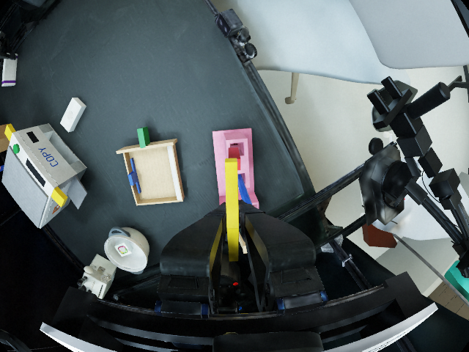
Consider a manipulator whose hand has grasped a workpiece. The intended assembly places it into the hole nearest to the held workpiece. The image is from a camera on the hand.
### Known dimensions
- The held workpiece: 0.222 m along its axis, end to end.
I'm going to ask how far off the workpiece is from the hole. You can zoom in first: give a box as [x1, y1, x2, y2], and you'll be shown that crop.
[180, 110, 280, 210]
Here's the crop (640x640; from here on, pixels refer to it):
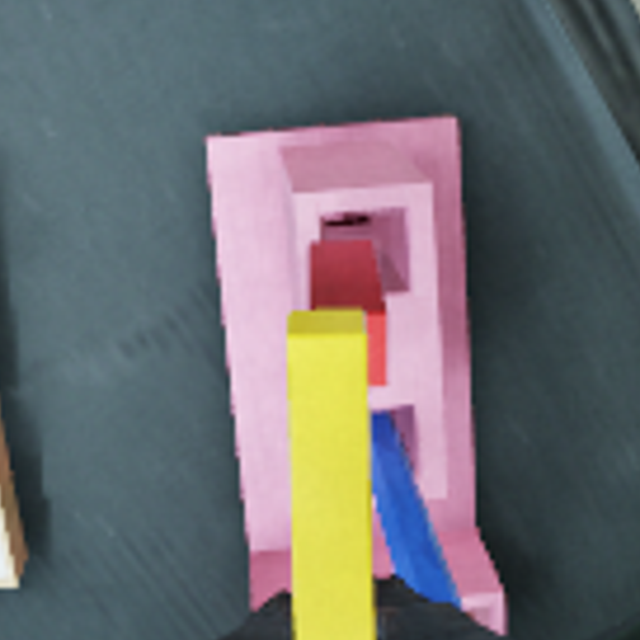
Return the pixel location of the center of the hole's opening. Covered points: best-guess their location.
(367, 255)
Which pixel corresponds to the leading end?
(340, 271)
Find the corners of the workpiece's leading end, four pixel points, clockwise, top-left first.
(308, 241), (372, 239), (373, 301), (309, 303)
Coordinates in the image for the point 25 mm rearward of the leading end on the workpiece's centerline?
(343, 300)
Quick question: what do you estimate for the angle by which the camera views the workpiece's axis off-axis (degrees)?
15
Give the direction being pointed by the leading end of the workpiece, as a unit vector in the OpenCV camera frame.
[-0.03, -0.37, 0.93]
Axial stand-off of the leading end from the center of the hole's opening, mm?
Unclear when looking along the axis: roughly 9 to 41 mm. A side view would help.
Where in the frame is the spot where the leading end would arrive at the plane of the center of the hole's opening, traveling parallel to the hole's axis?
(335, 257)
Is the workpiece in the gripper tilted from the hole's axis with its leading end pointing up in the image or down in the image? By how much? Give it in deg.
1° up
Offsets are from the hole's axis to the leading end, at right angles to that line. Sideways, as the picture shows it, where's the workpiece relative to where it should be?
Too far left
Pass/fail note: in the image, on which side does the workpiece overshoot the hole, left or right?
Left
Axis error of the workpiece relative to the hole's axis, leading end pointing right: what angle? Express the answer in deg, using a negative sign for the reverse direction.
4
